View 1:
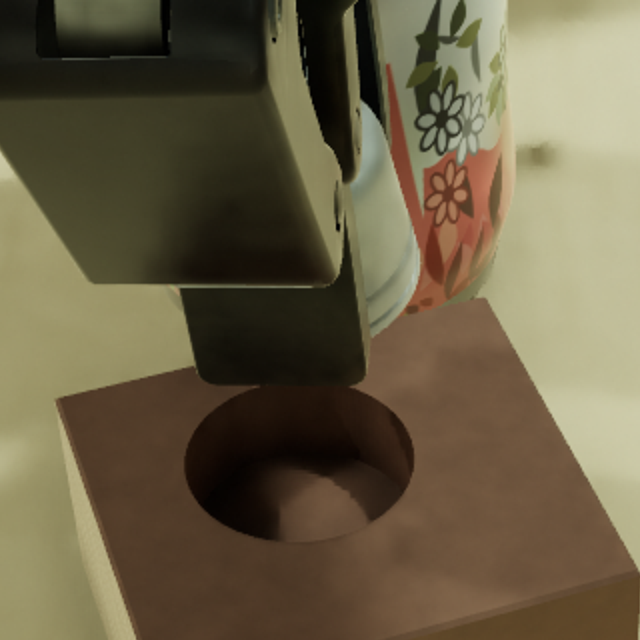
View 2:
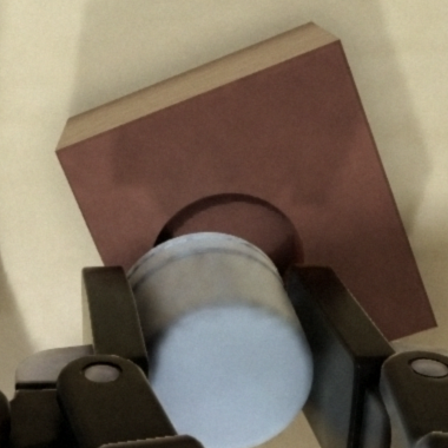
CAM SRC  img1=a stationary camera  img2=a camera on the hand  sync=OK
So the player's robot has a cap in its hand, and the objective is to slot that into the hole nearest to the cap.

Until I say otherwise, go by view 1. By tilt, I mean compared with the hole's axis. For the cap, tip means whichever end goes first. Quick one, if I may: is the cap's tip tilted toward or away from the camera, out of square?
Away
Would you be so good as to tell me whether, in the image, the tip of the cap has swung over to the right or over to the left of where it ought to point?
It has swung 7° over to the right.
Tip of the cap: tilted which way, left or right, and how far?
7° to the right
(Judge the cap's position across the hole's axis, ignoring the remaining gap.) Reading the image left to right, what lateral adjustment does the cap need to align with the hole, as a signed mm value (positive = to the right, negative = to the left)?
-2.8 mm
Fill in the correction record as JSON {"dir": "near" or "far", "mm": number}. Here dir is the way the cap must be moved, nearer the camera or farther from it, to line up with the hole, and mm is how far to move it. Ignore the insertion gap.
{"dir": "near", "mm": 7.0}
